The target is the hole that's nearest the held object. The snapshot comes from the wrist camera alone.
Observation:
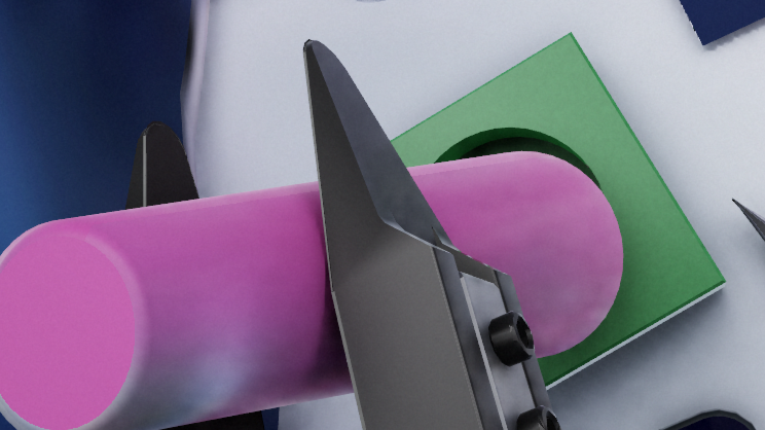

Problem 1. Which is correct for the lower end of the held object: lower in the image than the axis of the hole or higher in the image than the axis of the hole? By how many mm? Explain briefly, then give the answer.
Leading end at (523, 253), hole at (507, 227)
Gap along the axis ≈ 20.9 mm
Pushed straight in, it lands at (538, 260)
Its miss has a component of 33.0 px toward the bottom of the picture
Scale that way ≈ 4.74 px/mm
Offset = 33.0 / 4.74 = 7.0 mm
Answer: lower, 7.0 mm
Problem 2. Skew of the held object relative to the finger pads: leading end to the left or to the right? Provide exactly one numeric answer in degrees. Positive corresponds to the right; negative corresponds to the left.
0
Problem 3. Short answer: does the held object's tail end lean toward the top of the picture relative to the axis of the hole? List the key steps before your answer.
Leading end at (523, 253)
50 mm back along its center line: (419, 271)
If it were straight, that would be at (470, 229)
The difference has a component of 40.8 px toward the bottom of the picture
At about 6.72 px/mm, that's 40.8 / 6.72 = 6.1 mm
Its tail end leans asin(6.1 / 50) = 7° that way, so its leading end points toward the top of the picture
Answer: no
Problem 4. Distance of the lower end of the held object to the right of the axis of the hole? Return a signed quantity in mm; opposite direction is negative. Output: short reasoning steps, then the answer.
Leading end at (523, 253), hole at (507, 227)
Gap along the axis ≈ 20.9 mm
Pushed straight in, it lands at (538, 260)
Its miss has a component of 31.0 px to the right
Scale that way ≈ 4.63 px/mm
Offset = 31.0 / 4.63 = 6.7 mm
Answer: 6.7
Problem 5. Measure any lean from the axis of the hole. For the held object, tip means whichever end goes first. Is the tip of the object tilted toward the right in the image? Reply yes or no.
yes
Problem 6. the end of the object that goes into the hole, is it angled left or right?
right
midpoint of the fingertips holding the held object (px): (236, 84)
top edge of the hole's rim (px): (506, 127)
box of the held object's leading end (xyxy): [429, 151, 623, 358]
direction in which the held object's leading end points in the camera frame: [0.36, 0.11, 0.93]
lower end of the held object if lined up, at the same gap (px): (489, 218)
